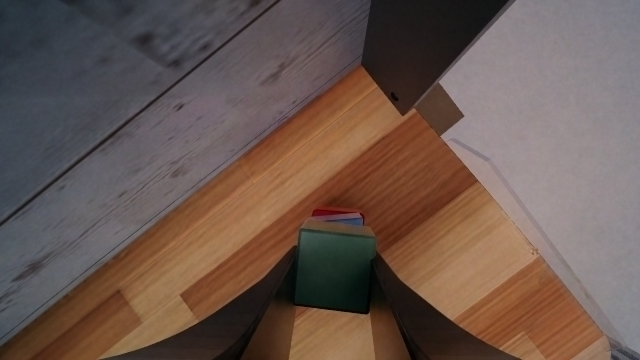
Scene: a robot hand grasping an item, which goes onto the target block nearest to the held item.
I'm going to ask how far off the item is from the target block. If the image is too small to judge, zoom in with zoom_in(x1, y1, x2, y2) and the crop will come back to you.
zoom_in(270, 210, 390, 330)
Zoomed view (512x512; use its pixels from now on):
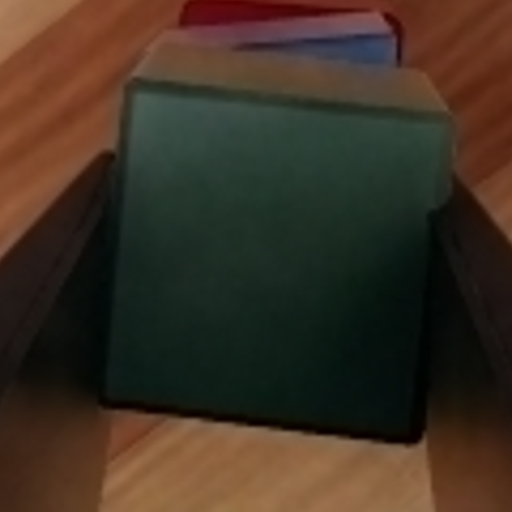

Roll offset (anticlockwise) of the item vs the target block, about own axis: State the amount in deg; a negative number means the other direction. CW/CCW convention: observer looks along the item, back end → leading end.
-11

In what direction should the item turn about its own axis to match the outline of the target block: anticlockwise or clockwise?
anticlockwise

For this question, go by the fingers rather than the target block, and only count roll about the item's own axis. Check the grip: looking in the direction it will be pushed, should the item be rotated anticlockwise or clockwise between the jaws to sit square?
It should be rotated anticlockwise between the jaws.

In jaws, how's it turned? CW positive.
+6°

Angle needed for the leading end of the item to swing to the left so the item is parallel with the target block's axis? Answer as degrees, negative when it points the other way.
-1
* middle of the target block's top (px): (276, 174)
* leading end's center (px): (276, 189)
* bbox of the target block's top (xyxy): [134, 32, 419, 314]
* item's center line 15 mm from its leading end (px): (274, 224)

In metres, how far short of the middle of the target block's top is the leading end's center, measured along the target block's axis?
Hard to tell when looking along the axis: roughly 0.000 to 0.013 m. A side view would settle it.
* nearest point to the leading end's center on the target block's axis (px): (274, 188)
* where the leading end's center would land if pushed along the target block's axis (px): (277, 175)
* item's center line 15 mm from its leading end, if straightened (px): (272, 222)
